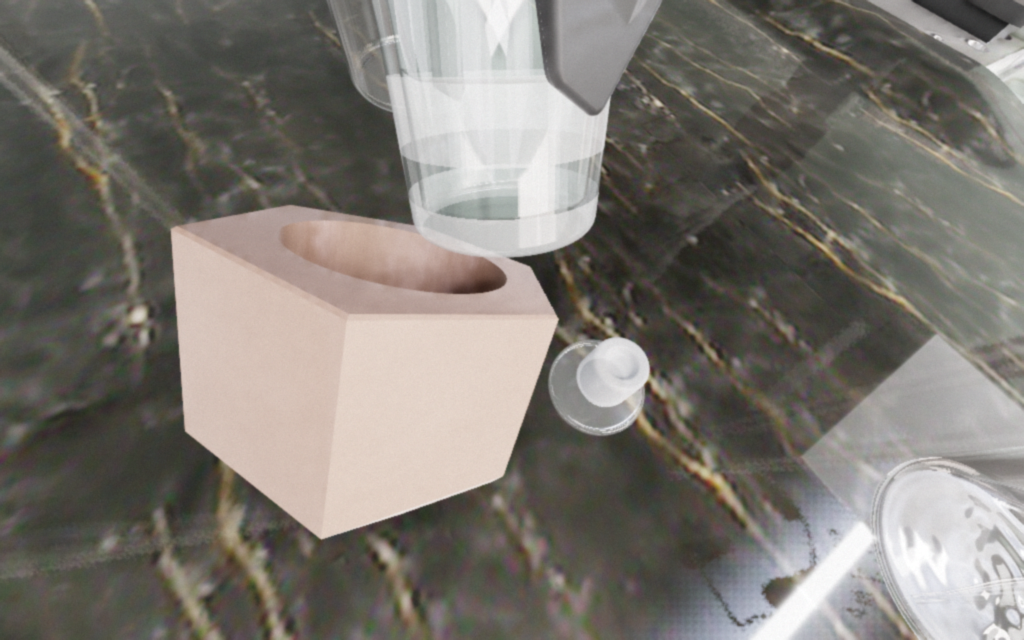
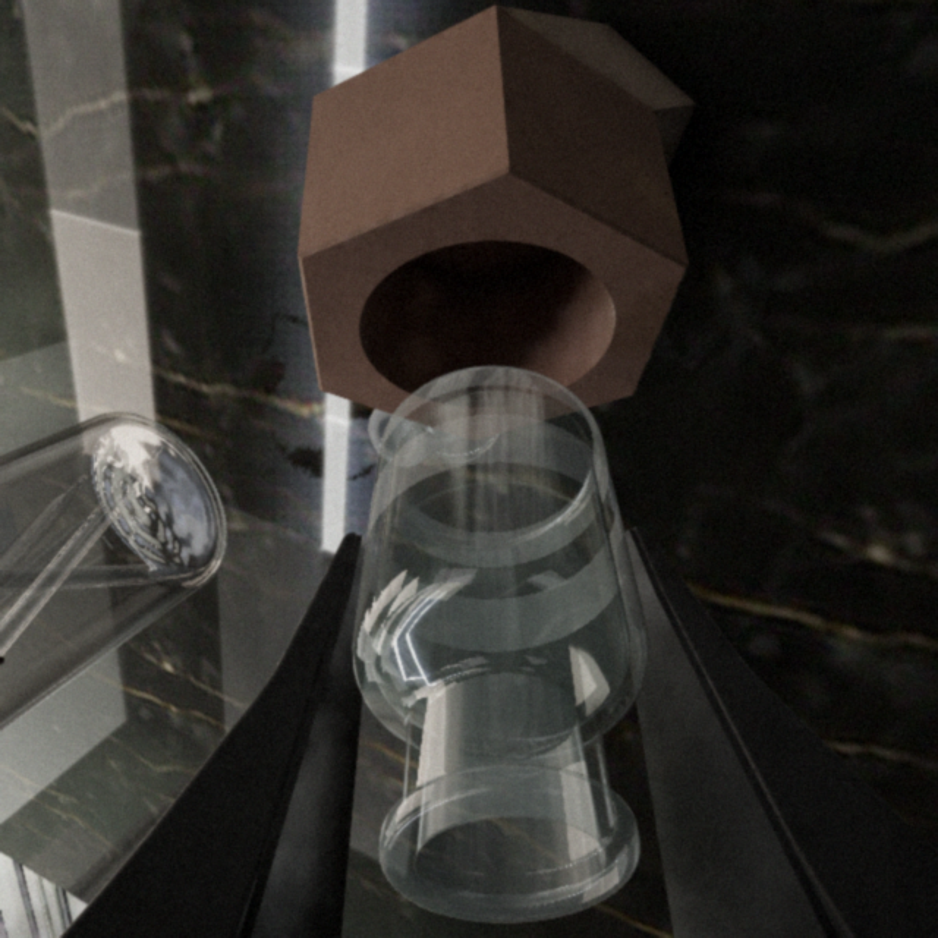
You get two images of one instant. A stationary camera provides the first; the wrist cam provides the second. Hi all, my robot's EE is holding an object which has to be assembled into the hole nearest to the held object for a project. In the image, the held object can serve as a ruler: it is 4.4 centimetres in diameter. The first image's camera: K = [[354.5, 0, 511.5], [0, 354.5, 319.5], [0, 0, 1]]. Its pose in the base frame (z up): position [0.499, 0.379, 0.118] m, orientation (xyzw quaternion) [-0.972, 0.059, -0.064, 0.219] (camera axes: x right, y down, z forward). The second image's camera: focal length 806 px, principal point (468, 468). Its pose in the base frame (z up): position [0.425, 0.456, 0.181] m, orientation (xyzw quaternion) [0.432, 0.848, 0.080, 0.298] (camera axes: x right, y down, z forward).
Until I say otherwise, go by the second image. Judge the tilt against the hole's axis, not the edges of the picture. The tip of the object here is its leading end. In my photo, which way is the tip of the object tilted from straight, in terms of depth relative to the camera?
Away from the camera
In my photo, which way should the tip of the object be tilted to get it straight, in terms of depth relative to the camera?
Toward the camera
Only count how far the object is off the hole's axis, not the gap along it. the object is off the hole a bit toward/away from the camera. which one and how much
away, 25.2 mm
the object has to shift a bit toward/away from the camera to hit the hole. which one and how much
toward, 25.2 mm
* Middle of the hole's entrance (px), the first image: (404, 252)
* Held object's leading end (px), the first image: (504, 223)
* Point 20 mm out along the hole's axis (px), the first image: (421, 151)
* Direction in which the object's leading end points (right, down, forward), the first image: [0.02, 0.81, 0.59]
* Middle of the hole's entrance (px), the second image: (487, 335)
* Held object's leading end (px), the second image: (490, 455)
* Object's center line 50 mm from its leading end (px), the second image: (500, 656)
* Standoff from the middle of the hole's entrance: 9.7 mm
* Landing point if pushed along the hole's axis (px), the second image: (488, 414)
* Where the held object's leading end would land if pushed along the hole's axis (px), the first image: (495, 260)
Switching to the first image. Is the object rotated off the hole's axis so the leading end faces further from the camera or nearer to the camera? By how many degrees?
Further, 14°
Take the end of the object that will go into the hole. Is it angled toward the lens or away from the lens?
Away from the lens
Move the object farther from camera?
No
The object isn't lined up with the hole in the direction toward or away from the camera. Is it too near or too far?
Too far
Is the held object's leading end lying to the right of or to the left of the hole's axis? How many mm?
Right, 20.6 mm
